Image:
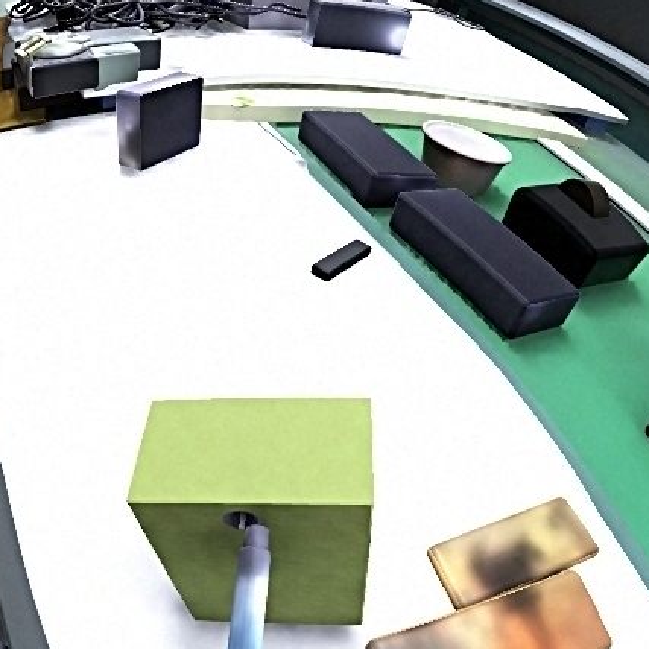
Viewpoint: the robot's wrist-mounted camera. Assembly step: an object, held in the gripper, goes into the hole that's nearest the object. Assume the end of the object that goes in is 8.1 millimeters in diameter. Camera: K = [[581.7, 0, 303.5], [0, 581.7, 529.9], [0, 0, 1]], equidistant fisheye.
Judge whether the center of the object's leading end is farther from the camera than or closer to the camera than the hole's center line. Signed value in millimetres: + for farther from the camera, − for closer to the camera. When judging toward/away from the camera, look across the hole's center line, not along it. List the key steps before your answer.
Leading end at (257, 529), hole at (242, 520)
Gap along the axis ≈ 3.2 mm
Pushed straight in, it lands at (258, 519)
Its miss has a component of 3.5 px closer to the camera
Scale that way ≈ 1.97 px/mm
Offset = 3.5 / 1.97 = 1.8 mm
So: -1.8

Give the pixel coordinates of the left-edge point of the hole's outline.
(225, 519)

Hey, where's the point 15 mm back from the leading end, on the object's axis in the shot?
(251, 584)

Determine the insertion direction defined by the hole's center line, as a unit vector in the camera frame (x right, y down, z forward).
[0.05, -0.86, 0.50]

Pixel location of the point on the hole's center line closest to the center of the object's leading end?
(240, 531)

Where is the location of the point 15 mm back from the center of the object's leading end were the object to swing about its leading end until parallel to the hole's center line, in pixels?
(252, 582)
